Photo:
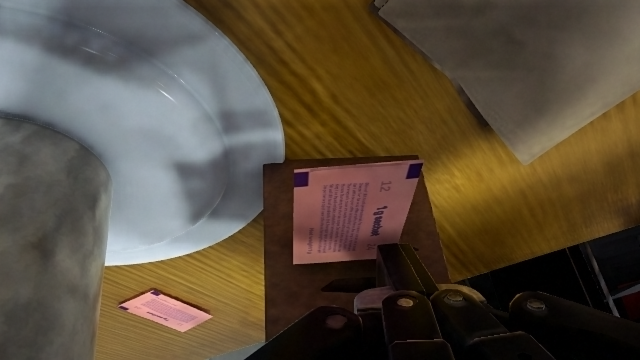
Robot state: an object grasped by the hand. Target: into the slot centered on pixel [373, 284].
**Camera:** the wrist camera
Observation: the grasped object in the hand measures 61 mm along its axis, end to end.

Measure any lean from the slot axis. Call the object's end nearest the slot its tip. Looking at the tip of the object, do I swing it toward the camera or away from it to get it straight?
Toward
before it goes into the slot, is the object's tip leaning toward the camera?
no
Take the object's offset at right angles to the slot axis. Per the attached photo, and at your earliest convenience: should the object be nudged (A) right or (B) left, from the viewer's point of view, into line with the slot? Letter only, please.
A
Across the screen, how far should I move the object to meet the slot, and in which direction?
12.1 mm to the right
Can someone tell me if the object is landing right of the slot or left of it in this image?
It's landing left of it.
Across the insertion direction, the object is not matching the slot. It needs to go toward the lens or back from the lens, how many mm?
Toward the lens, 1.1 mm.
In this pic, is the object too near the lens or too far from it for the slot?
Too far
